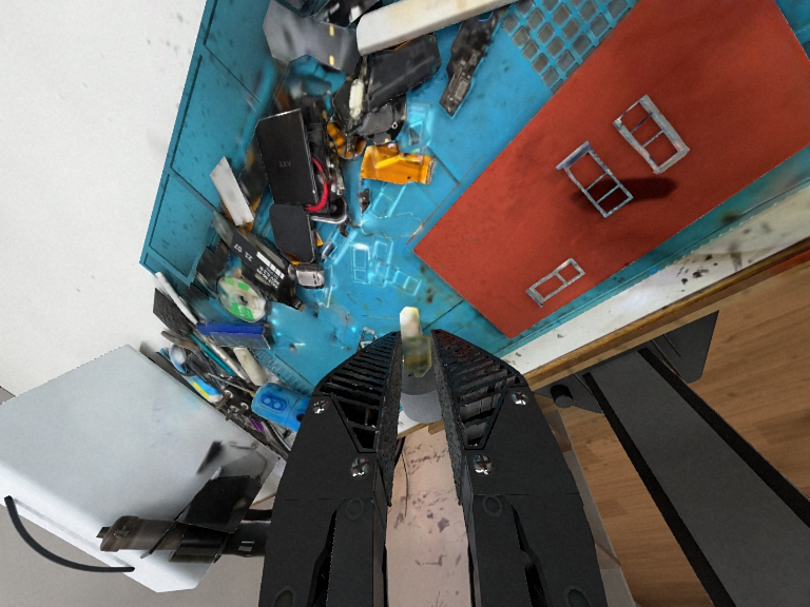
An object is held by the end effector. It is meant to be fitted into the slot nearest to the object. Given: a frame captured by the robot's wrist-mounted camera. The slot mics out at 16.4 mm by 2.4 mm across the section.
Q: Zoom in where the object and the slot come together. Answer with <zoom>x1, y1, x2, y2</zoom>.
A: <zoom>320, 260, 470, 410</zoom>
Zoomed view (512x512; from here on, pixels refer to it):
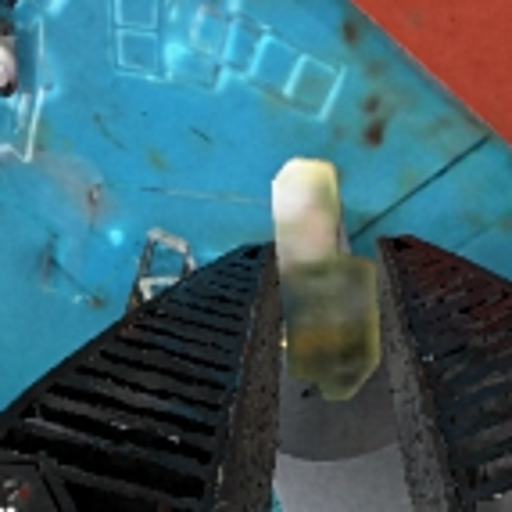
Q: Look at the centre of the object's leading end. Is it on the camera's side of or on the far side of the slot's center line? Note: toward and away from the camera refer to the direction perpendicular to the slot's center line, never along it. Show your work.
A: Leading end at [342, 399], slot at [346, 383]
Gap along the axis ≈ 1.0 mm
Pushed straight in, it lands at [344, 403]
Its miss has a component of 18.5 px towards the camera
Scale that way ≈ 3.89 px/mm
Offset = 18.5 / 3.89 = 4.8 mm
Final answer: camera's side
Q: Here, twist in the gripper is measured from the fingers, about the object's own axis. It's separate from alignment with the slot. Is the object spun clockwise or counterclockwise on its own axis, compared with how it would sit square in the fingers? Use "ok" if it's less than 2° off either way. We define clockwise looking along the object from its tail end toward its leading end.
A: counterclockwise
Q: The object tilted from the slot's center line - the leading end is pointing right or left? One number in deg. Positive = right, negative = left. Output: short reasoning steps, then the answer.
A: Leading end at [342, 399]
30 mm back along its center line: [308, 248]
If it were straight, that would be at [293, 246]
The difference has a component of 14.1 px right
At about 6.6 px/mm, that's 14.1 / 6.6 = 2.1 mm
Its tail end leans asin(2.1 / 30) = 4° that way, so its leading end points left
Final answer: -4
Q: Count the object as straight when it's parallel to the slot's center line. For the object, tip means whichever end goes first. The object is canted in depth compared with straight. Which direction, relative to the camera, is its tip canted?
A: Away from the camera
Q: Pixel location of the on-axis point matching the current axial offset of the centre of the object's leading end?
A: [345, 378]
